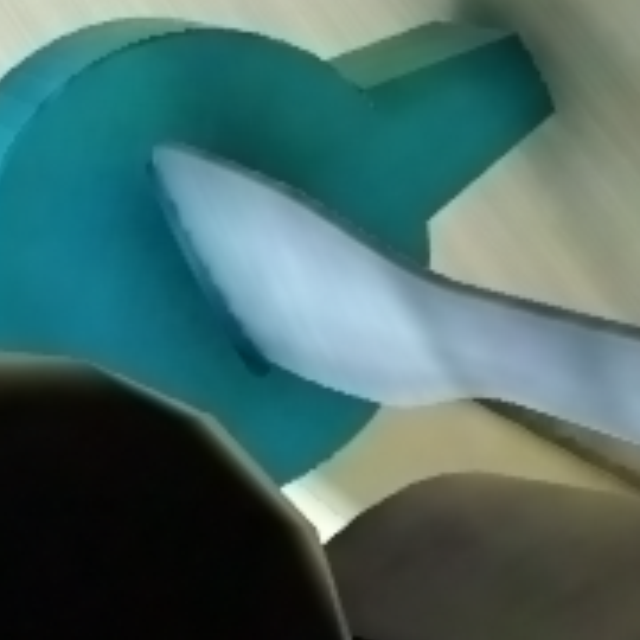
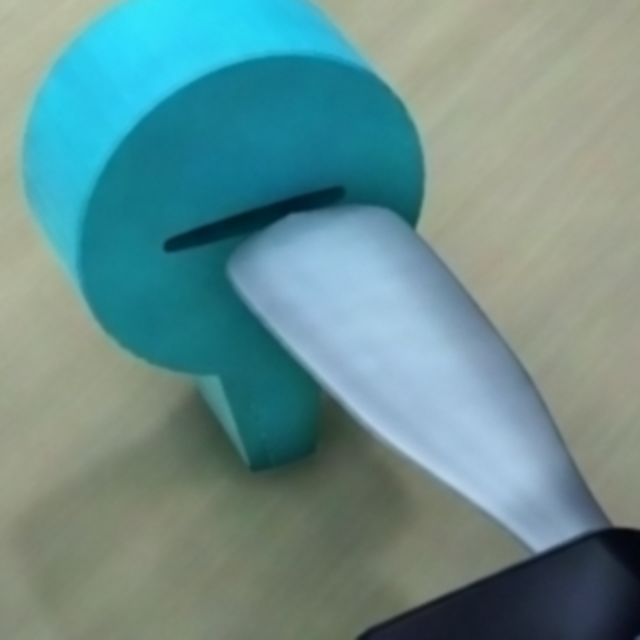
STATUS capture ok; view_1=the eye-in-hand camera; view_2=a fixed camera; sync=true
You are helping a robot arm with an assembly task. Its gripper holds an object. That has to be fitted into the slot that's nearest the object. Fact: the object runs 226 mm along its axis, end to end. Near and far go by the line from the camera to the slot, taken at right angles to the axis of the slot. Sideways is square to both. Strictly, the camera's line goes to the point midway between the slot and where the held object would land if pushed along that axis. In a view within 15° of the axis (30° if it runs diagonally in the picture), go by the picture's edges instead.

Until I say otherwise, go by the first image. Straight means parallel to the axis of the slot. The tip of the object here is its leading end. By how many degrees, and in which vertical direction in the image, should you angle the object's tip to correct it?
3° up

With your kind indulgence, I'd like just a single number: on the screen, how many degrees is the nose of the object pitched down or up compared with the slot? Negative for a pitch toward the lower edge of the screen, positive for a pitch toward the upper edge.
-3°

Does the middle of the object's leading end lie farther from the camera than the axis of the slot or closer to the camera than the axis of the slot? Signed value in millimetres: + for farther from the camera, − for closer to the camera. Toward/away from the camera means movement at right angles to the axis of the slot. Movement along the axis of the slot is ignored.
-3.3

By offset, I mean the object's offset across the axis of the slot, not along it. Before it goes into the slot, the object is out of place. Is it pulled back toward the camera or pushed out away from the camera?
Pulled back
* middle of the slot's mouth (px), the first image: (209, 268)
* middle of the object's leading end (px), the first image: (195, 242)
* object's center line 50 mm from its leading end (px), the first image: (412, 306)
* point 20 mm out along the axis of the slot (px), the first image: (279, 304)
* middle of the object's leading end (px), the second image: (292, 219)
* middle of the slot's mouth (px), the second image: (255, 219)
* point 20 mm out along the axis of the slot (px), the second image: (320, 307)
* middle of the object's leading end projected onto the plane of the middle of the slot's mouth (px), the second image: (282, 207)
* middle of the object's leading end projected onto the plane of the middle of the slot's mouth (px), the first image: (186, 237)
